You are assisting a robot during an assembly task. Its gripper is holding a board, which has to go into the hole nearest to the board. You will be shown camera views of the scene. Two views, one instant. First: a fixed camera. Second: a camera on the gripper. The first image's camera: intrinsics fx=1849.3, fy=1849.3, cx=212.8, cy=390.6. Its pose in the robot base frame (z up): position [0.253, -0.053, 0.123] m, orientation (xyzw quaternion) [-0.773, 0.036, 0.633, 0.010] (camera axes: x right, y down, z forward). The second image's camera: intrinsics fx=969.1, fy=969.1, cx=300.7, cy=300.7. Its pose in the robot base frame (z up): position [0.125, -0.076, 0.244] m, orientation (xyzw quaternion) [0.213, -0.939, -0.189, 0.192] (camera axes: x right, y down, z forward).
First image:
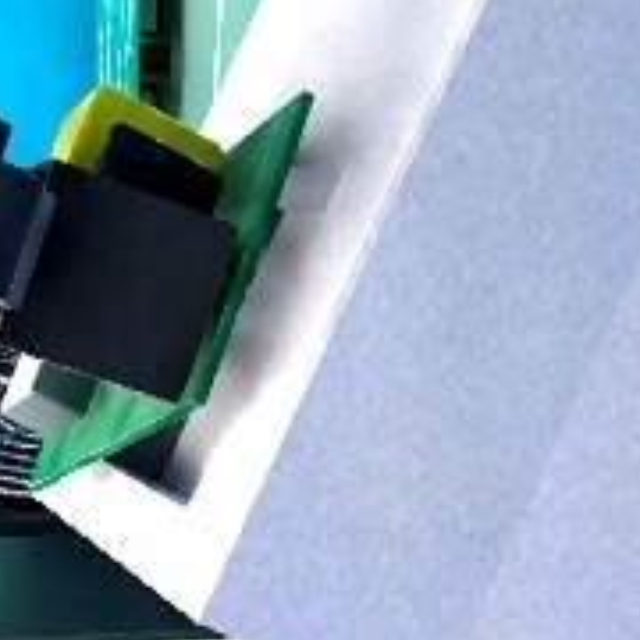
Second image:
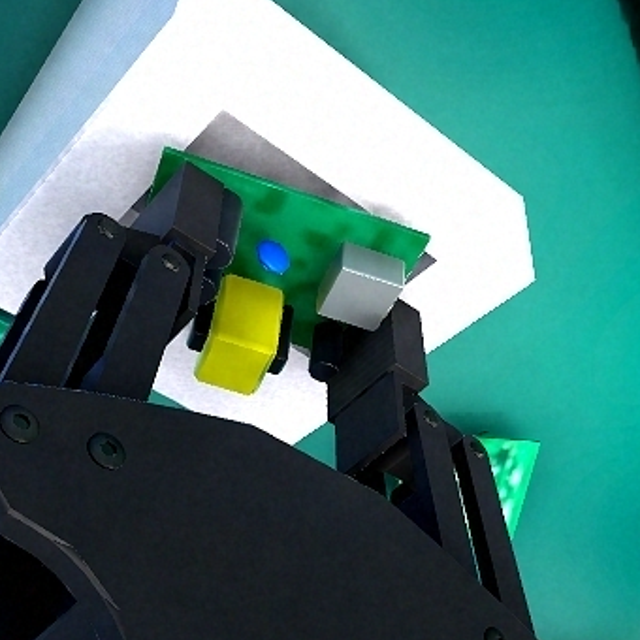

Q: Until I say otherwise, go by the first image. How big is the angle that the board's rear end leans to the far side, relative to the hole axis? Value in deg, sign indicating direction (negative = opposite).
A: -1

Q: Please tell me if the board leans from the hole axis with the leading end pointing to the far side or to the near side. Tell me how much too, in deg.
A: far side, 1 degree

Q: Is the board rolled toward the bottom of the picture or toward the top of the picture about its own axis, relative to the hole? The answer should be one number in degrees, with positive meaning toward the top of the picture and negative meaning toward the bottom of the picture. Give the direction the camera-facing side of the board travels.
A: 20

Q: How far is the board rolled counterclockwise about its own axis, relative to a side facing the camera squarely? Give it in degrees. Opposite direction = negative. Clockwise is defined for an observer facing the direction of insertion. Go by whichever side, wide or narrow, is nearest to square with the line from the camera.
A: 24
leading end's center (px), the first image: (166, 308)
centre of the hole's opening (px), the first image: (200, 322)
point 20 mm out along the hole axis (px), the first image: (38, 242)
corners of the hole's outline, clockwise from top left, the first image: (211, 174), (348, 160), (186, 509), (82, 450)
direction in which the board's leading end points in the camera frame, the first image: [0.85, 0.43, 0.30]
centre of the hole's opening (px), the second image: (270, 247)
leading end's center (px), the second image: (268, 261)
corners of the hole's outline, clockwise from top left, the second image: (222, 108), (438, 260), (308, 357), (104, 235)
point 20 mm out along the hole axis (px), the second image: (260, 326)
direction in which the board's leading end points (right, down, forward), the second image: [0.09, -0.71, 0.70]
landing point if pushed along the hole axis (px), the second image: (270, 245)
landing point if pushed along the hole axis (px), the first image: (199, 325)

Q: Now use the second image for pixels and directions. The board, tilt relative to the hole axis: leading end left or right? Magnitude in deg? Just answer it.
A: right, 1 degree
